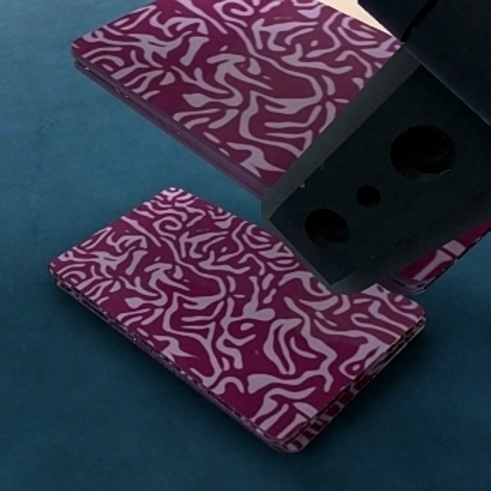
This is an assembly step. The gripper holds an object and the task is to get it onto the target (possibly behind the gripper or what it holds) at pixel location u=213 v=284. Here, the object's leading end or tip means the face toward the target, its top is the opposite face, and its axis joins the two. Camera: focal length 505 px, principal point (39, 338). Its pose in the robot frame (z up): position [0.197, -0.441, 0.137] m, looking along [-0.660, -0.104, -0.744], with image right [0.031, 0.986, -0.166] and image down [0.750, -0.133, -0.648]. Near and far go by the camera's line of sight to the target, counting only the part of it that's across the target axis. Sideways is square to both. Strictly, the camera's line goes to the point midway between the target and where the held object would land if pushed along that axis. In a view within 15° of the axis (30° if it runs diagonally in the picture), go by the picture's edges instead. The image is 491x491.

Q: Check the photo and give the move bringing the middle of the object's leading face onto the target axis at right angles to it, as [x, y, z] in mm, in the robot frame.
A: [2.0, -14.3, 0.0]
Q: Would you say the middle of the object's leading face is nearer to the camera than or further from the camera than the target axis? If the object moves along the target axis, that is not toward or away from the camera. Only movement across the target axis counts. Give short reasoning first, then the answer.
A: Leading end at (298, 104), target at (213, 284)
Gap along the axis ≈ 48.4 mm
Pushed straight on, it lands at (262, 272)
Its miss has a component of 17.4 px further from the camera
Scale that way ≈ 2.4 px/mm
Offset = 17.4 / 2.4 = 7.2 mm
Answer: Further
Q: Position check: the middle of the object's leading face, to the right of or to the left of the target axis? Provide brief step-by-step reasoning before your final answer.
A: Leading end at (298, 104), target at (213, 284)
Gap along the axis ≈ 48.4 mm
Pushed straight on, it lands at (262, 272)
Its miss has a component of 46.7 px to the right
Scale that way ≈ 3.73 px/mm
Offset = 46.7 / 3.73 = 12.5 mm
Answer: Right
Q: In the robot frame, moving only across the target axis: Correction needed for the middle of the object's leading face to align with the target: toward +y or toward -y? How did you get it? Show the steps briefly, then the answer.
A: Move to the right ≈ -12.5 mm, along [0.38, 0.93, 0.00]
Move further from the camera ≈ -7.3 mm, along [-0.93, 0.38, 0.00]
y: -12.5 × 0.93 + -7.3 × 0.38 = -14.4 mm
Answer: -y
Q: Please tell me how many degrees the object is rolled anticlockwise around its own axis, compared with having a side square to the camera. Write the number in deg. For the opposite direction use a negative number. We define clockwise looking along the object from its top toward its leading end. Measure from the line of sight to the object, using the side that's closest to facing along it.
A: -24
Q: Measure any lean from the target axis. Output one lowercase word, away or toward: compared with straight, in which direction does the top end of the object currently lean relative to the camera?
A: toward
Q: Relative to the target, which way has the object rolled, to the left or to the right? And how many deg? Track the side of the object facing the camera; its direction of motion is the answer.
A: 0°
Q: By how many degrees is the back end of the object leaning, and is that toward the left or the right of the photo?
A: 11°, toward the right.
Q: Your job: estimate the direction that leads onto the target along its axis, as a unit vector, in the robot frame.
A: [0.00, 0.00, -1.00]
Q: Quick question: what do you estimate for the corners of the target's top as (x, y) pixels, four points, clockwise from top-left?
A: (42, 264), (172, 184), (432, 309), (280, 447)
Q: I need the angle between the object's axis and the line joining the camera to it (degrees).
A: 58°
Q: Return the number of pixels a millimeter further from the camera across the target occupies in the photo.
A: 2.4
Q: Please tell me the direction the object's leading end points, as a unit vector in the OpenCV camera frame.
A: [0.03, 0.50, 0.86]
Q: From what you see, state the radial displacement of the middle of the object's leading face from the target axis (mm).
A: 14.5 mm
